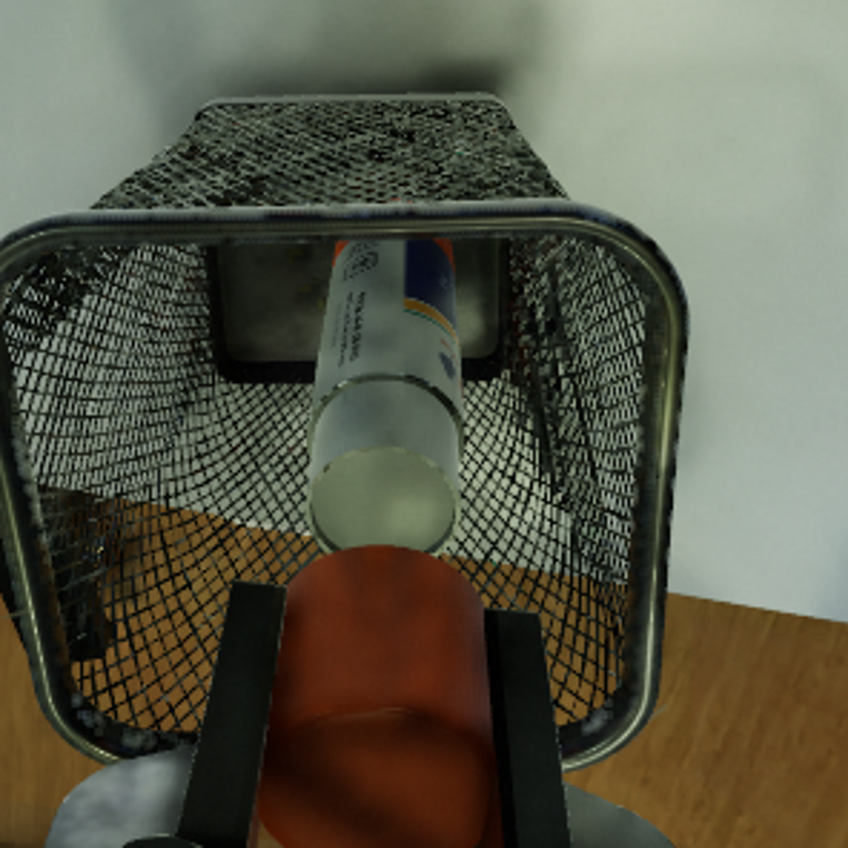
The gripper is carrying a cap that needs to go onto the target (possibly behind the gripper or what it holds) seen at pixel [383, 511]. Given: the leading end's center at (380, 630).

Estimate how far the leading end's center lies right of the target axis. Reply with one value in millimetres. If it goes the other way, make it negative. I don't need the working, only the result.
0.4

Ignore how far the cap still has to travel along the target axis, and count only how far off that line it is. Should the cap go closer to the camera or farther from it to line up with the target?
Farther

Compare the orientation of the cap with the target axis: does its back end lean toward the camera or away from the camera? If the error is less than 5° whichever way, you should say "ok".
ok

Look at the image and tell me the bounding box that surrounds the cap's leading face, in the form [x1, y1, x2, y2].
[272, 543, 489, 711]

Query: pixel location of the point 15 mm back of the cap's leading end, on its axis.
(377, 723)

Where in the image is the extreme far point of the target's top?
(380, 573)

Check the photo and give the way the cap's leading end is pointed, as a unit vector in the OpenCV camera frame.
[0.02, -0.42, 0.91]

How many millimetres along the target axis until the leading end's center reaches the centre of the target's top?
31.5 mm

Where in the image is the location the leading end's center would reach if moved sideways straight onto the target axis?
(376, 661)

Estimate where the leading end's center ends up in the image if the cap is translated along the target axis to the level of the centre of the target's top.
(386, 484)

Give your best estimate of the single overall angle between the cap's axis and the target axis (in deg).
0°
